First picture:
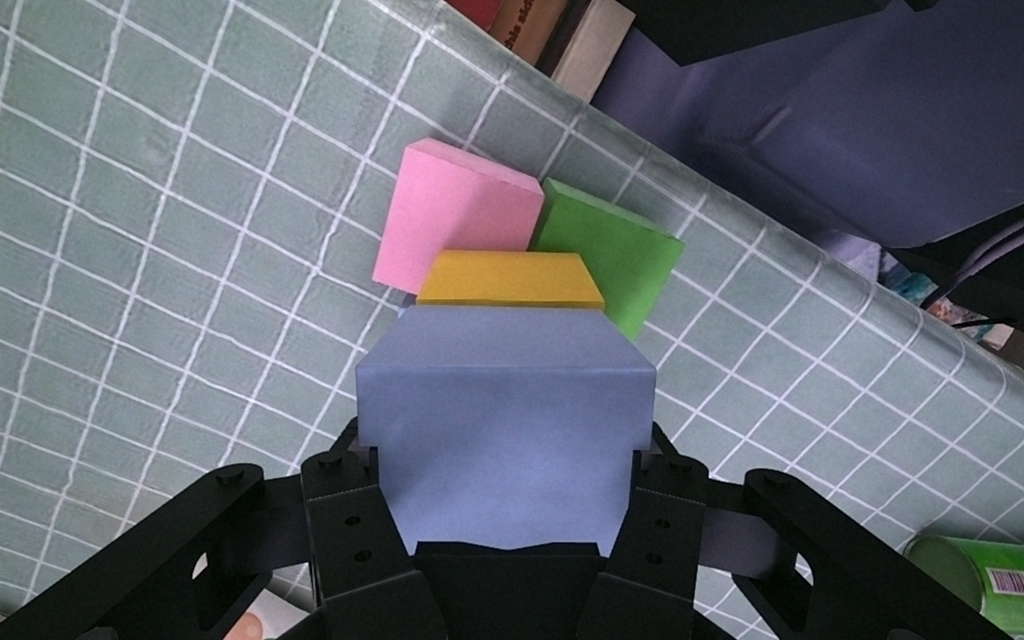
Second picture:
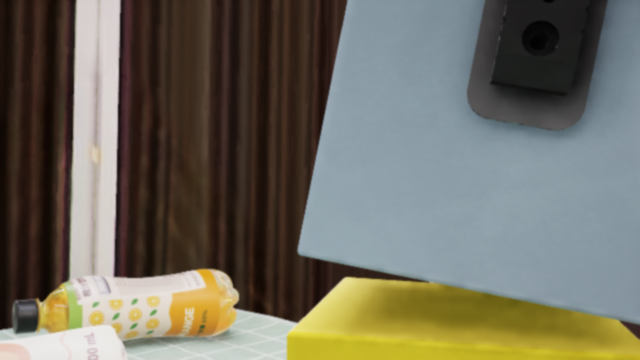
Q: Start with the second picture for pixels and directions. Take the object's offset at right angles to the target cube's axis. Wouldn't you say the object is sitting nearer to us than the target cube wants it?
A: No

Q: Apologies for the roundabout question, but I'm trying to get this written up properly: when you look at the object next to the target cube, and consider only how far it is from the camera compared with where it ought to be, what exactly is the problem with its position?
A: It's too far from the camera

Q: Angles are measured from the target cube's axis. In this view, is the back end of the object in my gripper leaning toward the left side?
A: No
